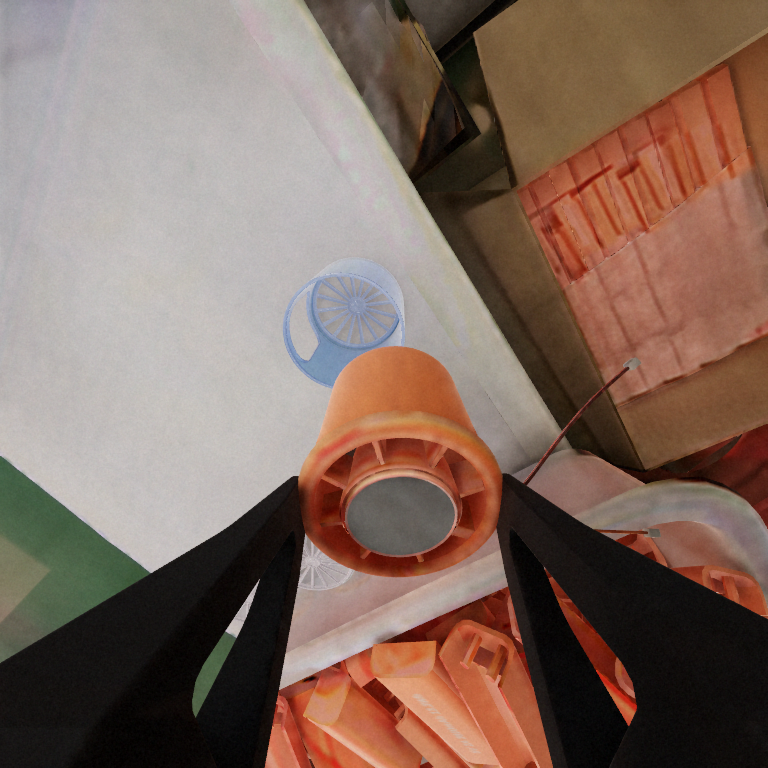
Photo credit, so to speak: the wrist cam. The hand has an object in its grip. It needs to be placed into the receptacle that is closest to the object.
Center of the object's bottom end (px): (394, 403)
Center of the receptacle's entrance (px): (343, 335)
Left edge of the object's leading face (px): (331, 391)
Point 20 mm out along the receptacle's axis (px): (336, 351)
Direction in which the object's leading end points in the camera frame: [-0.01, -0.47, 0.88]
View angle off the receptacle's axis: 21°
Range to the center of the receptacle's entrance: 18.6 cm
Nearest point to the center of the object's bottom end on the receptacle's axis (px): (330, 364)
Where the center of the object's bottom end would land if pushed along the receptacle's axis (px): (396, 368)
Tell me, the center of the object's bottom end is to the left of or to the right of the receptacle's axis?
Right
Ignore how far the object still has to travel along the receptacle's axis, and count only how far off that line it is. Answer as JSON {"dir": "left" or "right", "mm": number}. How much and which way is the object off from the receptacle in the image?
{"dir": "right", "mm": 27.1}
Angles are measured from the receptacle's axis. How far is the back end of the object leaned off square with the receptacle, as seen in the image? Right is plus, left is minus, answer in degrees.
4°
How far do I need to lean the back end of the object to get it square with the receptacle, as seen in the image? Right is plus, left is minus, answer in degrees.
-4°
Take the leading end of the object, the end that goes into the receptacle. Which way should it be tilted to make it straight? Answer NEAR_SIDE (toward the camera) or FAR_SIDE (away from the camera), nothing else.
FAR_SIDE
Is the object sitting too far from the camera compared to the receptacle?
Yes
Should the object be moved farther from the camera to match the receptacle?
No
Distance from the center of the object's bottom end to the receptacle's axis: 29.0 mm
